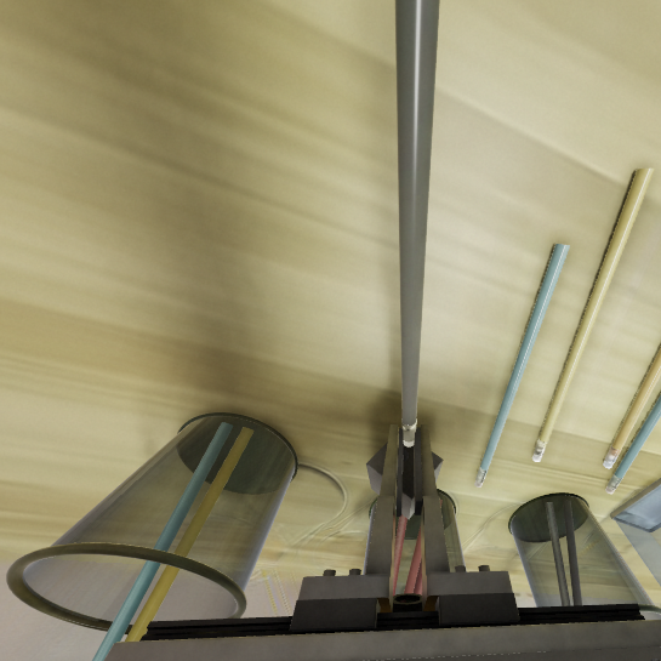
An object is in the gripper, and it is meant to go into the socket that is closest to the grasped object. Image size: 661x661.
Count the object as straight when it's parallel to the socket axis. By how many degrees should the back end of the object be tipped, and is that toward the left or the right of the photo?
2°, toward the right.
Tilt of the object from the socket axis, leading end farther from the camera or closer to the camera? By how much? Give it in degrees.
1° closer
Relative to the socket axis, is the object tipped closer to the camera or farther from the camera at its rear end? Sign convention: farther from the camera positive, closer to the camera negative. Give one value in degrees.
1
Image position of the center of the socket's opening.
(402,455)
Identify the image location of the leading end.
(408,442)
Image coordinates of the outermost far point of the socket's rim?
(402,449)
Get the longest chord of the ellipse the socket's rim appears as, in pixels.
14
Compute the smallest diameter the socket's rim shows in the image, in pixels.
12
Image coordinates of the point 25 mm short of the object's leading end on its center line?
(409,417)
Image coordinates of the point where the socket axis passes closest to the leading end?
(402,440)
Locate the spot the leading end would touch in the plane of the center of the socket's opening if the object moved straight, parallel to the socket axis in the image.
(407,456)
